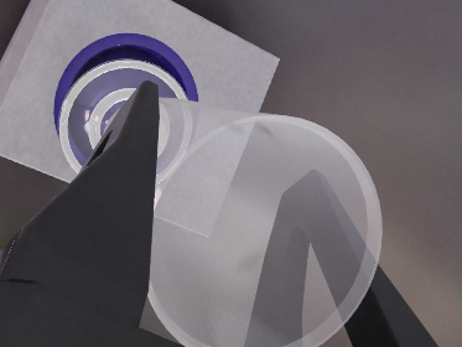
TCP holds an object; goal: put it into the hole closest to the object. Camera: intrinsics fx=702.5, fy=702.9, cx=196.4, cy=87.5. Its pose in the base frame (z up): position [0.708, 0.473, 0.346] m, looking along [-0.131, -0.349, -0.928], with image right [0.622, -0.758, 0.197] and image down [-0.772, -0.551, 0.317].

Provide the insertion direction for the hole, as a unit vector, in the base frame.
[-0.36, 0.00, -0.93]
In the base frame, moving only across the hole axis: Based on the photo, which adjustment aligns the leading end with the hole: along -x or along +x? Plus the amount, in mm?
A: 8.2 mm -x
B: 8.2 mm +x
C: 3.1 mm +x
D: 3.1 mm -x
B
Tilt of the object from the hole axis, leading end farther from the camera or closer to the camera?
farther
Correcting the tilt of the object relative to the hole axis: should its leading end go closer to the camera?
yes
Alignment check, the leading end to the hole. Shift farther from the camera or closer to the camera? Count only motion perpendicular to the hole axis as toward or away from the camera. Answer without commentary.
farther
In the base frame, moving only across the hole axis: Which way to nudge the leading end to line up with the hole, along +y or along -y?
-y
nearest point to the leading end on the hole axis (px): (143, 111)
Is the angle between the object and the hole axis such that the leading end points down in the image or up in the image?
up
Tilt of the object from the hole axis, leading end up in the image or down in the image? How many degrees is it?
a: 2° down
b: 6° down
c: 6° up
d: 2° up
c
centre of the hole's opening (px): (129, 109)
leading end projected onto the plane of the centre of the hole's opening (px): (113, 123)
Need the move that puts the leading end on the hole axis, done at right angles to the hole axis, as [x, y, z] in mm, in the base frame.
[8.2, -2.8, -3.2]
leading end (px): (126, 126)
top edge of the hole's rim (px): (141, 46)
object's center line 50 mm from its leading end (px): (154, 149)
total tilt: 9°
